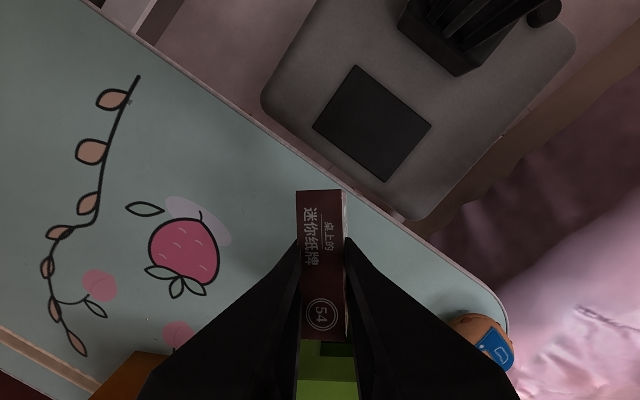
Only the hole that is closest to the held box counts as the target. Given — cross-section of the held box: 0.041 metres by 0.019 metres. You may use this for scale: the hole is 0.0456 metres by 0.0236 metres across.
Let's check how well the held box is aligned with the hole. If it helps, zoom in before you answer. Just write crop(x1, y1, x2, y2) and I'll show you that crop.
crop(150, 40, 510, 400)
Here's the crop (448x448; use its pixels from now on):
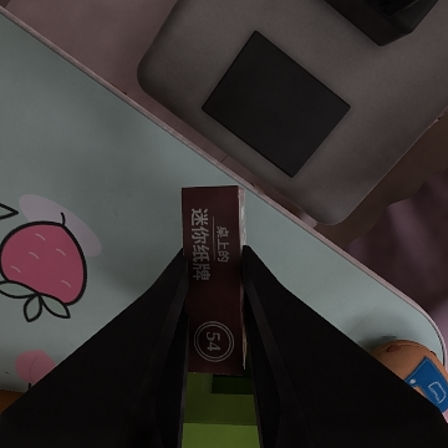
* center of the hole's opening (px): (229, 355)
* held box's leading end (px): (222, 344)
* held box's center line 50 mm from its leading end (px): (218, 217)
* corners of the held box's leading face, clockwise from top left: (207, 322), (248, 324), (244, 376), (186, 373)
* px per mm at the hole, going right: 2.0
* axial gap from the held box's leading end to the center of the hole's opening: 28.4 mm
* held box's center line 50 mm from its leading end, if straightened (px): (217, 223)
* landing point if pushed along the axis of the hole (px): (224, 403)
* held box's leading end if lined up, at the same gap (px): (227, 304)

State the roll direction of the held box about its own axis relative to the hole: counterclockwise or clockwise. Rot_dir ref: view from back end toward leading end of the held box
clockwise

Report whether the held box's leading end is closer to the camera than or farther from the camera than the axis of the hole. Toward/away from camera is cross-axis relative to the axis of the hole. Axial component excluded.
closer

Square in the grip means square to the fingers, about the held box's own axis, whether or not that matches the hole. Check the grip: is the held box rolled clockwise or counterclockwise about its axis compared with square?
clockwise

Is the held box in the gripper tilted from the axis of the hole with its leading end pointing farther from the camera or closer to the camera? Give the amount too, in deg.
closer, 13.6°
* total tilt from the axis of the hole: 13.6°
